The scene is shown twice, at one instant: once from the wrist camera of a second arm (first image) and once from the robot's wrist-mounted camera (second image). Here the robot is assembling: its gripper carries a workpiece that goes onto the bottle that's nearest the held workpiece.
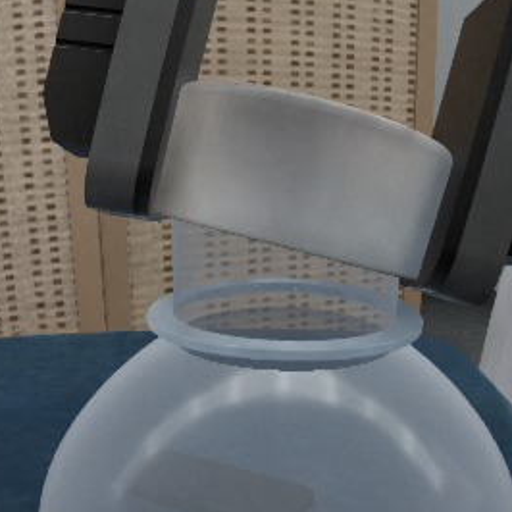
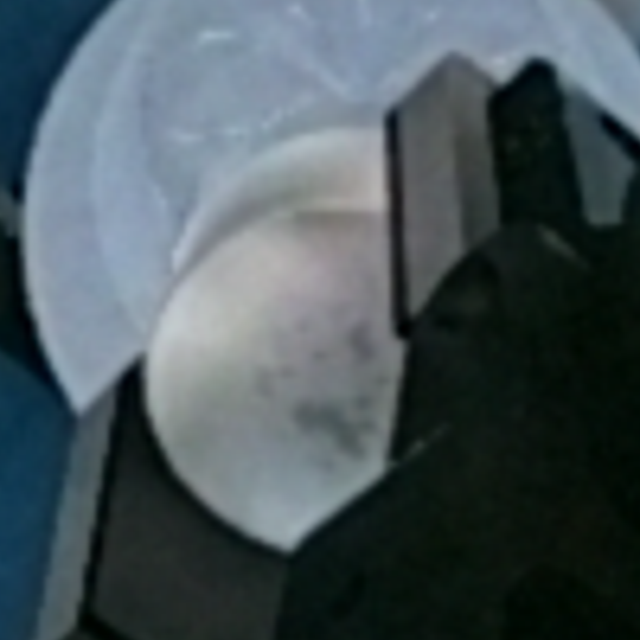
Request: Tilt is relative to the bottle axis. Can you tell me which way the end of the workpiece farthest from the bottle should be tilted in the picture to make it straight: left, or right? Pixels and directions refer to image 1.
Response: Left
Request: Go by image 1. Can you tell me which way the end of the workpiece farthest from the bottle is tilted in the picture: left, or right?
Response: Right
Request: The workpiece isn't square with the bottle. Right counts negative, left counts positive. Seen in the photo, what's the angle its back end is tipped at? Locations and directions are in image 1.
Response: -14°
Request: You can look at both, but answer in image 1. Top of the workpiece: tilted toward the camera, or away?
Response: Away
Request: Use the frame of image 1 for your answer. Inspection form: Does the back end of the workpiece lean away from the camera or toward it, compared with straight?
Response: The back end leans 8° away from the camera.
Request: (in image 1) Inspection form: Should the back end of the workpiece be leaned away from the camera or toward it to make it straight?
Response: The back end should be leaned 8° toward the camera.
